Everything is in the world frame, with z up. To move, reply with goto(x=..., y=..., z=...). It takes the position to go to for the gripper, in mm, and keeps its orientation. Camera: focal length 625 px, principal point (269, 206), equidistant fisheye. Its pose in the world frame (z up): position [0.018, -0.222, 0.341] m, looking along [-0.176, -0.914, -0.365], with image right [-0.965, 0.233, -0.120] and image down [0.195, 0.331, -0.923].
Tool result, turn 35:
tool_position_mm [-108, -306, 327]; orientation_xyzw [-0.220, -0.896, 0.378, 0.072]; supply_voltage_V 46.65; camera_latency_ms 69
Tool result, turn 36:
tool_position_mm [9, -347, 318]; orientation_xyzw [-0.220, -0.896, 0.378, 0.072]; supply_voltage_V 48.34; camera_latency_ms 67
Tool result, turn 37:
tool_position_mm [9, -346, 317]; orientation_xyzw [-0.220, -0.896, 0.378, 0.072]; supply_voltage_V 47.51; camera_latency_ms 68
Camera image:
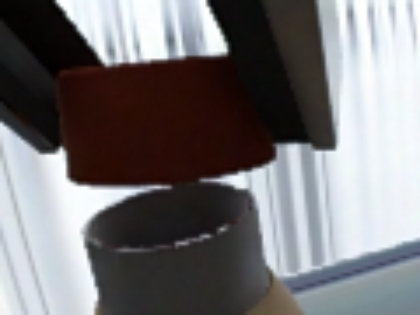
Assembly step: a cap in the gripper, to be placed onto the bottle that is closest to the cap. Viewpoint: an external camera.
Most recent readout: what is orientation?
[-0.220, -0.896, 0.378, 0.072]
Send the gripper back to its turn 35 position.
goto(x=-108, y=-306, z=327)
